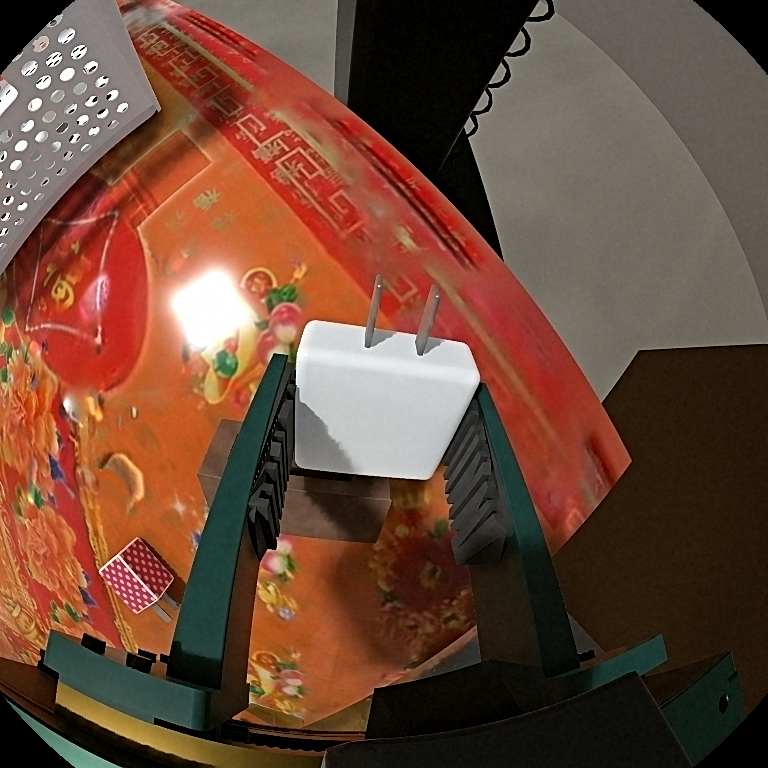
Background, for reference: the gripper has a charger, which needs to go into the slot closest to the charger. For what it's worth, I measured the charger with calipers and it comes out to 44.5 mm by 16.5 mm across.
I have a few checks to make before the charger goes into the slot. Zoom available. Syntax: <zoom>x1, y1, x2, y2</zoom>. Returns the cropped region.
<zoom>110, 210, 520, 620</zoom>
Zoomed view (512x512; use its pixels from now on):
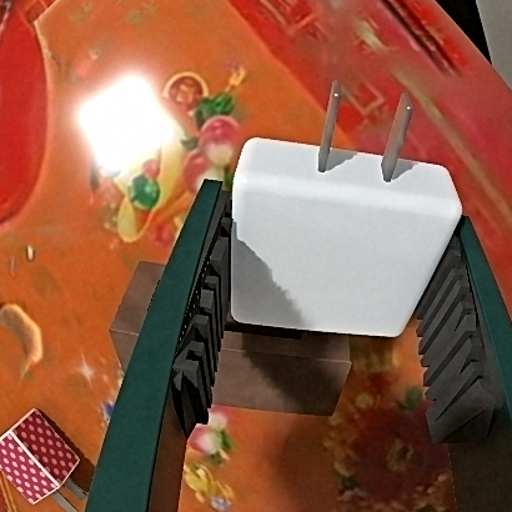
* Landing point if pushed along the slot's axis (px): [313, 329]
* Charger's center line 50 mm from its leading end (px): [358, 148]
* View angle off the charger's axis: 38°

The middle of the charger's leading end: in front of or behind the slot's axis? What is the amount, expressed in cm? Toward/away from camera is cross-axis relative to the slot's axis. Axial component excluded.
In front, 0.47 cm

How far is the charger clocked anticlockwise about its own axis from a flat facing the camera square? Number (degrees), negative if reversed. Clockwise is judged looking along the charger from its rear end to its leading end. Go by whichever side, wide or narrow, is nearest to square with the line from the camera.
11

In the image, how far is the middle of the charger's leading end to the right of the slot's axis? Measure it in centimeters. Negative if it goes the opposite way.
2.43

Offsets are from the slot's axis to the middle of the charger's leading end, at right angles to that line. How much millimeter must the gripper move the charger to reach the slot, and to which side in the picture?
24.3 mm to the left

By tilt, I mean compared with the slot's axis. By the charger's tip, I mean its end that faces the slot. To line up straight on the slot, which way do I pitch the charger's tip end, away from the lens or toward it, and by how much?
Toward the lens, 5°

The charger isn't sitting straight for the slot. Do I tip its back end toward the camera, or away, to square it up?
Away
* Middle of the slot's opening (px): [228, 306]
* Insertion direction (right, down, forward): [-0.18, 0.80, 0.57]
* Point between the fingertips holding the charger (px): [332, 240]
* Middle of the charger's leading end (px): [317, 310]
